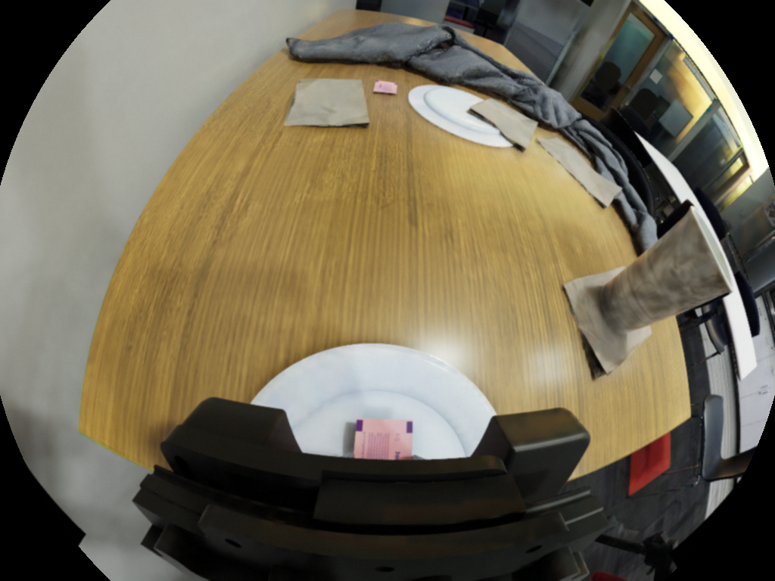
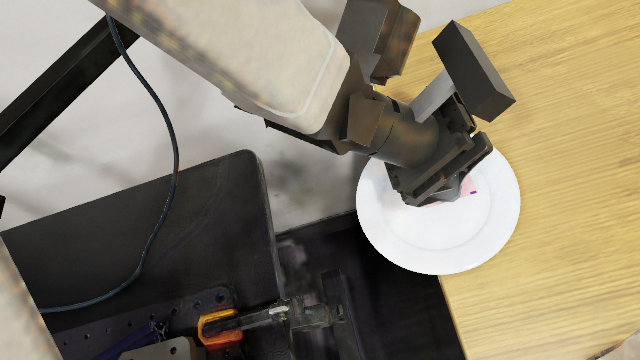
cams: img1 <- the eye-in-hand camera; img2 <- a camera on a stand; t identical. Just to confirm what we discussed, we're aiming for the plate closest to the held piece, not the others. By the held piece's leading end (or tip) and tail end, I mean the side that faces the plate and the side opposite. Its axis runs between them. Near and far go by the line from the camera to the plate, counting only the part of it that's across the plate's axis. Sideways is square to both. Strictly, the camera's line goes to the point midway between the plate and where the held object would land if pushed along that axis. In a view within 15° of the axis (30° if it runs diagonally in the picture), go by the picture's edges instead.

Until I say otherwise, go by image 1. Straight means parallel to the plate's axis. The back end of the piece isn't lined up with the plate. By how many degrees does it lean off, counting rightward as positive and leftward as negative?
-8°

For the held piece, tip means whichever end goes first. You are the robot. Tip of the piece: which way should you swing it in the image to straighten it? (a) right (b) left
b

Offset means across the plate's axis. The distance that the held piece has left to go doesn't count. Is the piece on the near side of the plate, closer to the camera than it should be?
Yes

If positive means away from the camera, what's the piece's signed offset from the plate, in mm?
-12.0 mm
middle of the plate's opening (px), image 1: x=378, y=487
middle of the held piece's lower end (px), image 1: x=382, y=468
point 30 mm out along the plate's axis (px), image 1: x=387, y=502
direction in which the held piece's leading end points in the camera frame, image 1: [-0.02, 0.42, 0.91]
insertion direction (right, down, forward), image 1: [-0.18, 0.42, 0.89]
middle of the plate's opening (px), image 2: x=434, y=195
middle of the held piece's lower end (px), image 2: x=446, y=189
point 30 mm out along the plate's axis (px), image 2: x=434, y=185
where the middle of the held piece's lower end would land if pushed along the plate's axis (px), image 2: x=446, y=191
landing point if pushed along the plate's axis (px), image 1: x=380, y=465
